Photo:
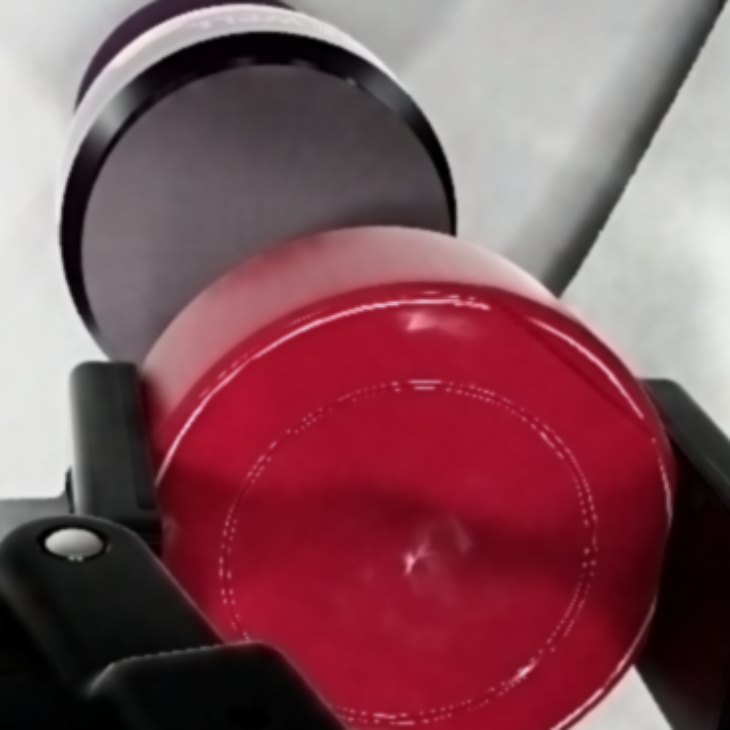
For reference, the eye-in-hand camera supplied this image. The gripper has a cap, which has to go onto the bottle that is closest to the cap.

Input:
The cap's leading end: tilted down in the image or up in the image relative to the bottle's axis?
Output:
up

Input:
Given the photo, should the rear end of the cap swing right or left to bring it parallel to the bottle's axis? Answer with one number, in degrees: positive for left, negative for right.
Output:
3

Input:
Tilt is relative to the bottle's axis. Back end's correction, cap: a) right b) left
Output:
b
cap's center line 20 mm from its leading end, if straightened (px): (393, 541)

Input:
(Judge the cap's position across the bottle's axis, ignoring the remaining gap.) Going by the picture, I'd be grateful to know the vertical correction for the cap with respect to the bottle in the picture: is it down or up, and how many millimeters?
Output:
Up, 16 mm

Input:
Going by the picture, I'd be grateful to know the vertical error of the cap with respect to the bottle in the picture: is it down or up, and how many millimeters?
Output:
Down, 16 mm
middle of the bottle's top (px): (265, 252)
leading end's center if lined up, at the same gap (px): (292, 315)
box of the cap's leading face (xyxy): [112, 225, 609, 689]
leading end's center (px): (362, 468)
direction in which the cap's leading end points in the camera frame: [-0.03, -0.35, 0.94]
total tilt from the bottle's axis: 5 degrees
